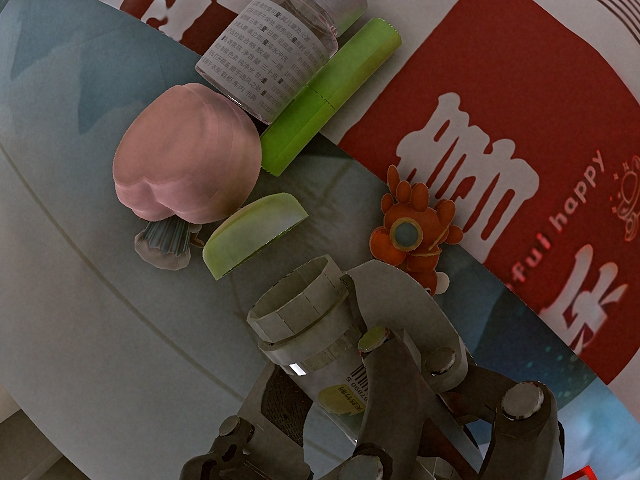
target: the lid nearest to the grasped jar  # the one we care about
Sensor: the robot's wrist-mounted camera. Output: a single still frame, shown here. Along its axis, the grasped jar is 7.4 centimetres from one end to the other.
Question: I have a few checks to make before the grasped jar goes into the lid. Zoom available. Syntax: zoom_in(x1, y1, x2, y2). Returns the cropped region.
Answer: zoom_in(160, 190, 450, 480)
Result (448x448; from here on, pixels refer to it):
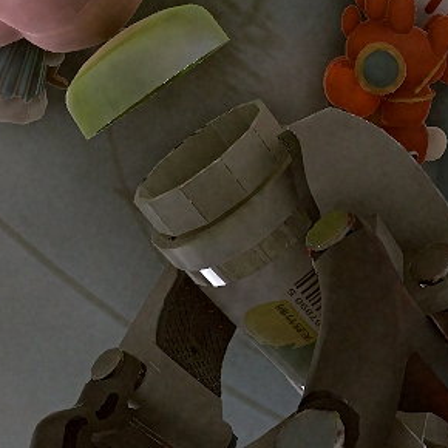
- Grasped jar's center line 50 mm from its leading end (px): (316, 295)
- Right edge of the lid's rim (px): (221, 45)
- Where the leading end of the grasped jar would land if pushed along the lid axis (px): (155, 89)
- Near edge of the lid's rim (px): (157, 87)
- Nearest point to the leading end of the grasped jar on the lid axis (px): (196, 143)

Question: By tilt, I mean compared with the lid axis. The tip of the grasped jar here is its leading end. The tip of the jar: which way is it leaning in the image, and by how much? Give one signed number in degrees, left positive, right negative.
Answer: 2°

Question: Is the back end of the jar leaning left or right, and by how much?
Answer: Right, 2°

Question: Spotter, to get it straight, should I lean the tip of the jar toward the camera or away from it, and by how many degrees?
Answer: Away from the camera, 6°

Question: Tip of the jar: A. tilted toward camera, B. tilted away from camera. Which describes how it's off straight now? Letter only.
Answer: A
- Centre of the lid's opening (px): (158, 89)
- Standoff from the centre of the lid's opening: 16.4 mm
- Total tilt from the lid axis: 6 deg
